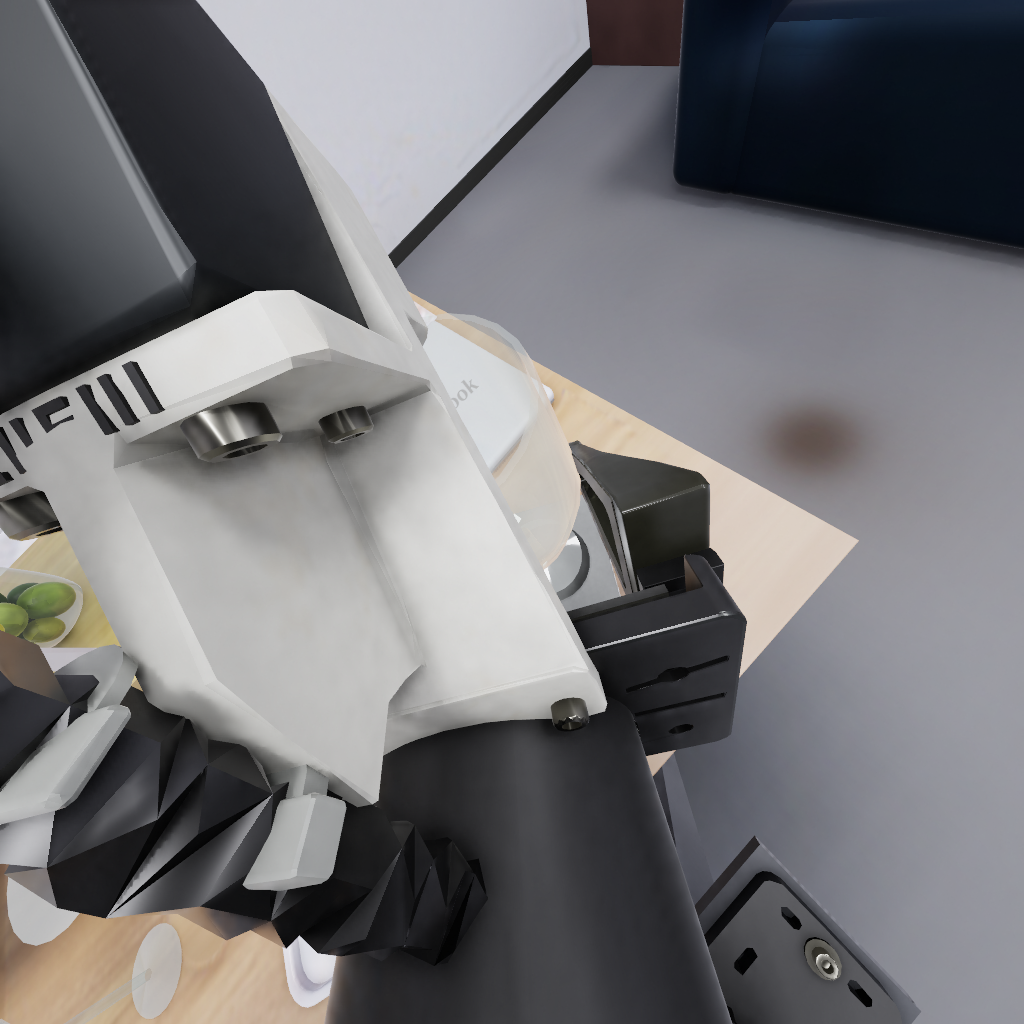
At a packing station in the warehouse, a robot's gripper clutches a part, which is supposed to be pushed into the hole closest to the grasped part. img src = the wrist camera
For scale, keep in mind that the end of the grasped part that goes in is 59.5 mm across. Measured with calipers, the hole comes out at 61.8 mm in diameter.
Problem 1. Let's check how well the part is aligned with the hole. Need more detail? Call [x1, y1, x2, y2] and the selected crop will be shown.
[450, 490, 600, 640]
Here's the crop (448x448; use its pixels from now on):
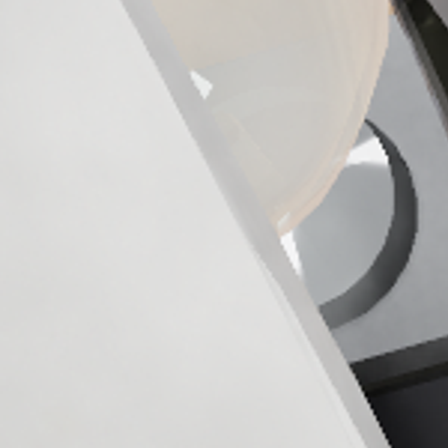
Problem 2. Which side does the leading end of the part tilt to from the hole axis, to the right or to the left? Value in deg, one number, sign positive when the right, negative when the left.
-5
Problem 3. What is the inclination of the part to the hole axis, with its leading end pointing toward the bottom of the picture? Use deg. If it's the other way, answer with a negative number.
-3
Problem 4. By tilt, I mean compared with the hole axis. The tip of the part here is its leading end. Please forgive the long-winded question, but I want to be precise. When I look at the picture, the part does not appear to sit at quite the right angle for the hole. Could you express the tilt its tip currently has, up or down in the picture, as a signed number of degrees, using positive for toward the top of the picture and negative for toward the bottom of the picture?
+3°
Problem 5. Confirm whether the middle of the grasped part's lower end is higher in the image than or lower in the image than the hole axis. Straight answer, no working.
Higher
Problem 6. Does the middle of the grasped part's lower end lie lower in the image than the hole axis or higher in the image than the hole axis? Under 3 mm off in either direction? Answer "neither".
Higher
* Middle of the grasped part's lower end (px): (277, 195)
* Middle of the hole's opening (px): (298, 213)
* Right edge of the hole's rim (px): (418, 204)
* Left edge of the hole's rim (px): (185, 221)
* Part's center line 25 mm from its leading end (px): (260, 176)
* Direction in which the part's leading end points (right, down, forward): [0.24, 0.30, 0.92]
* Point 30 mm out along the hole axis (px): (269, 186)
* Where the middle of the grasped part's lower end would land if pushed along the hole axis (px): (282, 200)
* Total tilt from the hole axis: 5 degrees
